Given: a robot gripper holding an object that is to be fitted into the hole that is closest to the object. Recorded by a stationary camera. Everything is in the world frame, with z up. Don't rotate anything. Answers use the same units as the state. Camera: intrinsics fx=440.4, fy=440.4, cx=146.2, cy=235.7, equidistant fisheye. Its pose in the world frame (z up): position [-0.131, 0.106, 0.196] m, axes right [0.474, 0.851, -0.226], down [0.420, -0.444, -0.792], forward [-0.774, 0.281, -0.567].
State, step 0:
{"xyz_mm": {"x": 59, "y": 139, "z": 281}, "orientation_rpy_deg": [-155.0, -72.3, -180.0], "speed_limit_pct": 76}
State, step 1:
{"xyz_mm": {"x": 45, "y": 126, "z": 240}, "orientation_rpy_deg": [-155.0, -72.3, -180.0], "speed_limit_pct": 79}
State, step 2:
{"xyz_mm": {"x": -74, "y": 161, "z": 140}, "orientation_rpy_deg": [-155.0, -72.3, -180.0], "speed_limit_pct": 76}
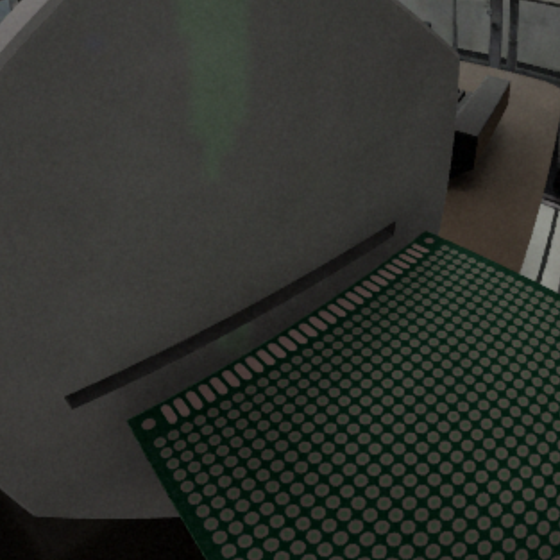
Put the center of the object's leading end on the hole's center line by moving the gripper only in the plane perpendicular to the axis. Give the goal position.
{"x": -75, "y": 154, "z": 142}
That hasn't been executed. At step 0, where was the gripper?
{"x": 59, "y": 139, "z": 281}
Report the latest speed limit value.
76%
